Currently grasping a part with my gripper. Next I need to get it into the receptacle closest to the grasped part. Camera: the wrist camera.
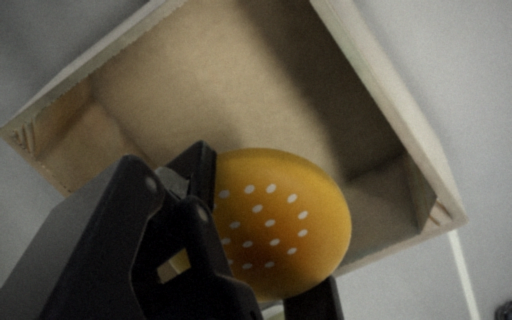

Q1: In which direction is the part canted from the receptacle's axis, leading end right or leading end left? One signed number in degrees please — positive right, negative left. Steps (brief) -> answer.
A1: Leading end at (255, 222)
10 mm back along its center line: (255, 240)
If it were straight, that would be at (252, 240)
The difference has a component of 3.4 px right
At about 2.81 px/mm, that's 3.4 / 2.81 = 1.2 mm
Its rear end leans asin(1.2 / 10) = 7° that way, so its leading end points left
=> -7

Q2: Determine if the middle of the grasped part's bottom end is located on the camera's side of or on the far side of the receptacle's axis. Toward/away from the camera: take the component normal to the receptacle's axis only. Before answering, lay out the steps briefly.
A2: Leading end at (255, 222), receptacle at (230, 177)
Gap along the axis ≈ 14.0 mm
Pushed straight in, it lands at (259, 199)
Its miss has a component of 14.9 px away from the camera
Scale that way ≈ 2.04 px/mm
Offset = 14.9 / 2.04 = 7.3 mm
=> far side

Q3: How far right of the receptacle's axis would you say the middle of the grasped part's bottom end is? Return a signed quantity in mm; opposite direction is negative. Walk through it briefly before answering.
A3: Leading end at (255, 222), receptacle at (230, 177)
Gap along the axis ≈ 14.0 mm
Pushed straight in, it lands at (259, 199)
Its miss has a component of 33.9 px right
Scale that way ≈ 2.56 px/mm
Offset = 33.9 / 2.56 = 13.2 mm
=> +13.2
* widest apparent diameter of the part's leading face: 182 px
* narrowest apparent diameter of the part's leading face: 139 px
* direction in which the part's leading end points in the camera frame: [0.00, -0.56, 0.83]
